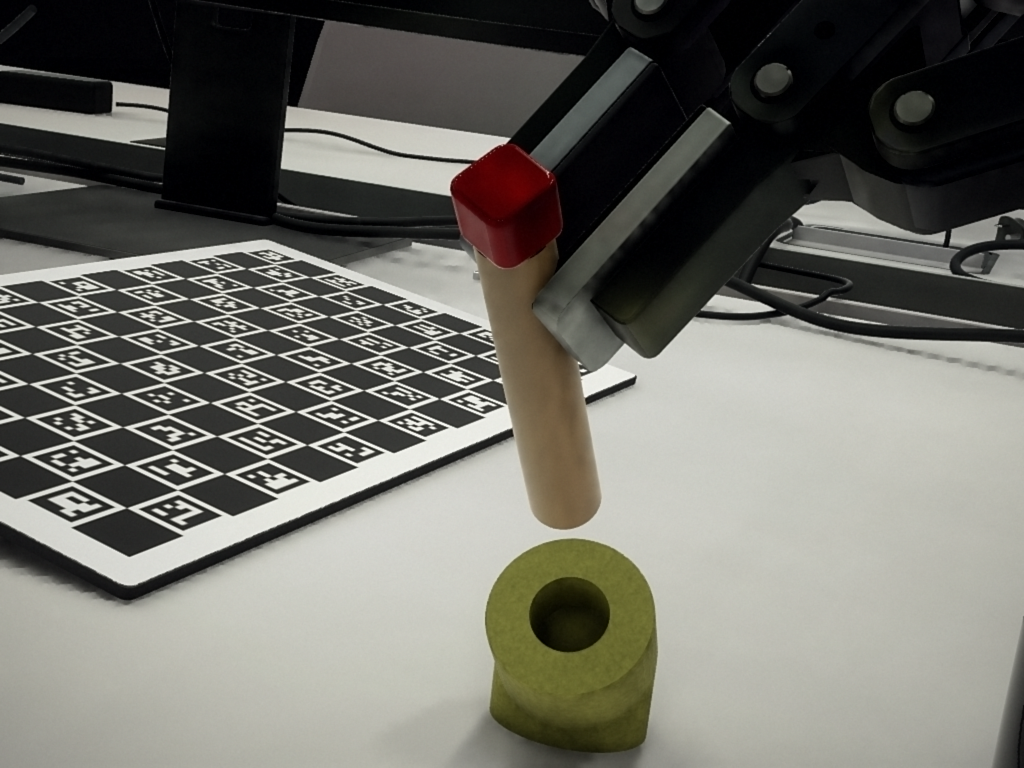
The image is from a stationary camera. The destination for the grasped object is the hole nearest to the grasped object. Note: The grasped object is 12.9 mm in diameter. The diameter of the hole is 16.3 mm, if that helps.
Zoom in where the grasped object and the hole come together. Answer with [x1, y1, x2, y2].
[300, 280, 770, 750]
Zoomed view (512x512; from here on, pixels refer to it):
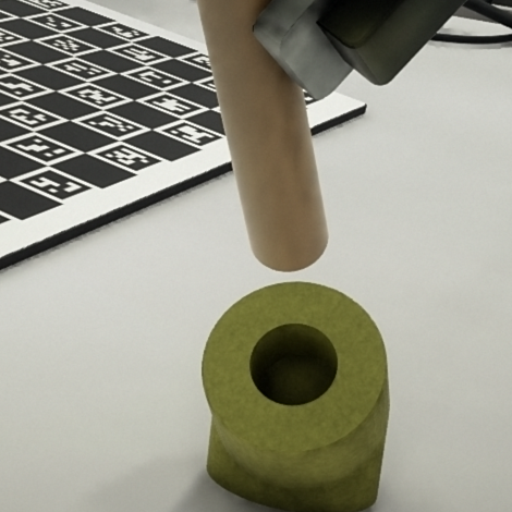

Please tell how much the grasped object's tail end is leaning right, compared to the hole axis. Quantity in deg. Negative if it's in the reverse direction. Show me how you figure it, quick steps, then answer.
Leading end at [288, 236]
50 mm back along its center line: [253, 60]
If it were straight, that would be at [258, 61]
The difference has a component of 4.7 px left
At about 7.41 px/mm, that's 4.7 / 7.41 = 0.6 mm
Its tail end leans asin(0.6 / 50) = 1° that way, so its leading end points right
So: -1

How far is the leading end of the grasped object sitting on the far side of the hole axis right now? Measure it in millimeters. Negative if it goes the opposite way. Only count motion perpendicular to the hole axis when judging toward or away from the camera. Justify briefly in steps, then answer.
Leading end at [288, 236], hole at [293, 363]
Gap along the axis ≈ 43.2 mm
Pushed straight in, it lands at [307, 346]
Its miss has a component of 15.0 px away from the camera
Scale that way ≈ 5.0 px/mm
Offset = 15.0 / 5.0 = 3.0 mm
So: 3.0

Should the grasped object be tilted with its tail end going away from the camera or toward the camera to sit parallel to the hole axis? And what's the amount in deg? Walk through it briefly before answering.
If it were straight, the grasped object would be seen about 28° from end-on
It's seen about 29° from end-on
Its tail end leans 29 - 28 = 1° away from the camera, so its leading end points toward the camera
So: toward, 1°
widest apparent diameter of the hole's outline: 89 px
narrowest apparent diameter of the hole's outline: 82 px
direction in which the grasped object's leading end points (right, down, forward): [0.13, 0.54, 0.83]
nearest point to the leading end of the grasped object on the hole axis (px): [272, 256]
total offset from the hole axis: 4.4 mm
